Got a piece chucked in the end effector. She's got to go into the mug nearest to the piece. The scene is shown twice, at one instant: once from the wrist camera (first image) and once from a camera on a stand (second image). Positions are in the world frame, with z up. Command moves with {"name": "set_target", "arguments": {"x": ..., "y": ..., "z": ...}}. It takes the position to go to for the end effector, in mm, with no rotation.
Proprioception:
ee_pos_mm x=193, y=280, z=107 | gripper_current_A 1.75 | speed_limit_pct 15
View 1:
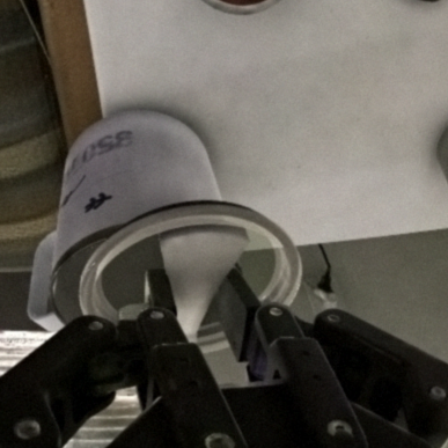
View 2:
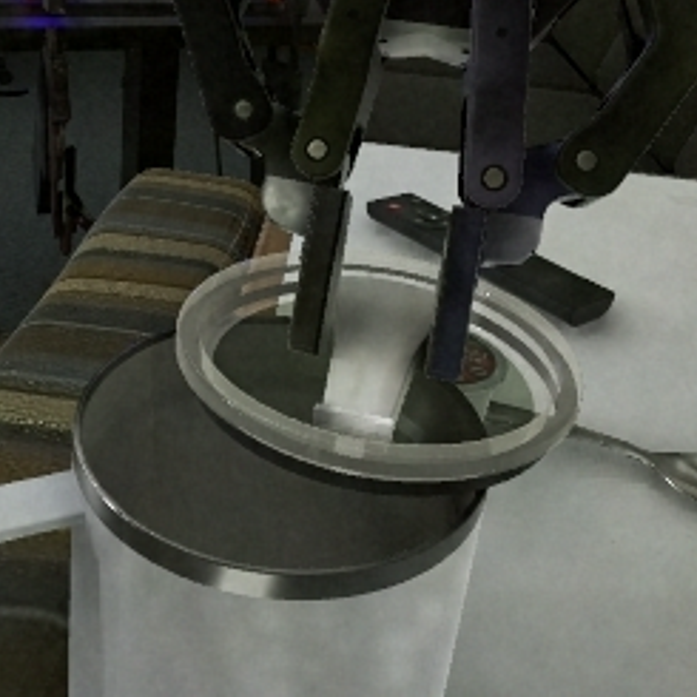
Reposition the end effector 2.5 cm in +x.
{"name": "set_target", "arguments": {"x": 218, "y": 280, "z": 107}}
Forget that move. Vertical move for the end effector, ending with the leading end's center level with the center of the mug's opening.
{"name": "set_target", "arguments": {"x": 193, "y": 280, "z": 104}}
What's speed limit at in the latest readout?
15%
